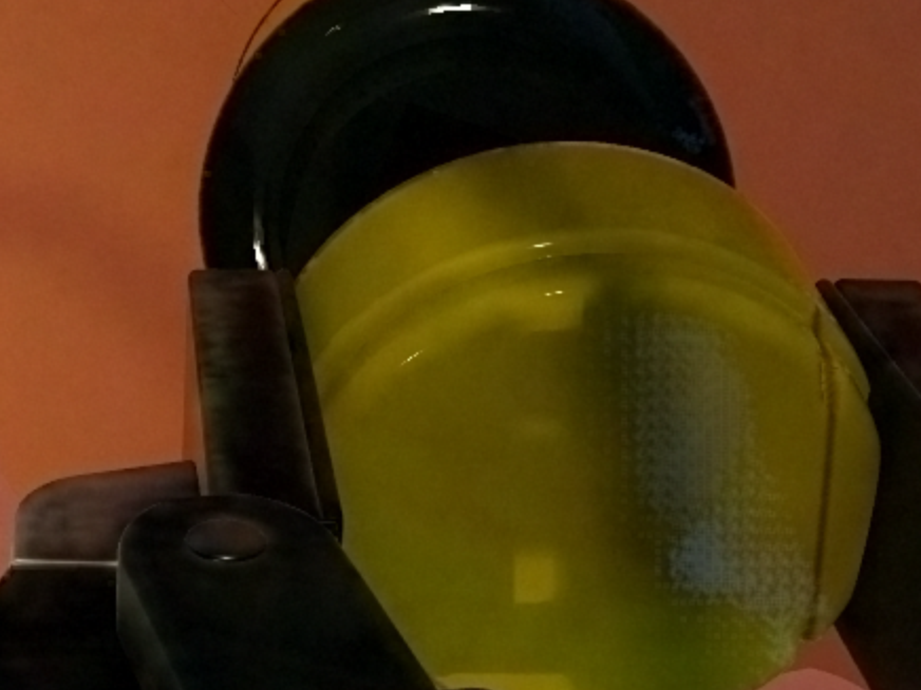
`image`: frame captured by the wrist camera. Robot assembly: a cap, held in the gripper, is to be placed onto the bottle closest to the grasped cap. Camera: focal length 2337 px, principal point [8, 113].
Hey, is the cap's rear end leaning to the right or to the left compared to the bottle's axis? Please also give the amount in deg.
right, 6 degrees
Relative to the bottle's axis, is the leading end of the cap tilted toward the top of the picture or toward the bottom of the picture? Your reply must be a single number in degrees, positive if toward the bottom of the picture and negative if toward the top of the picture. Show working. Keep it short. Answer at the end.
Leading end at [539, 381]
10 mm back along its center line: [565, 467]
If it were straight, that would be at [553, 413]
The difference has a component of 57.1 px toward the bottom of the picture
At about 14.51 px/mm, that's 57.1 / 14.51 = 3.9 mm
Its rear end leans asin(3.9 / 10) = 23° that way, so its leading end points toward the top of the picture
Answer: -23
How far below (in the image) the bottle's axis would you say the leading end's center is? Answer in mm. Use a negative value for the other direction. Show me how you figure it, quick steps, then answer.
Leading end at [539, 381], bottle at [485, 263]
Gap along the axis ≈ 25.3 mm
Pushed straight on, it lands at [510, 316]
Its miss has a component of 53.1 px toward the bottom of the picture
Scale that way ≈ 12.0 px/mm
Offset = 53.1 / 12.0 = 4.4 mm
Answer: 4.4
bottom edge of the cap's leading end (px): [512, 596]
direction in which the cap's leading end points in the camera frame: [0.02, -0.48, 0.88]
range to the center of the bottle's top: 19.6 cm
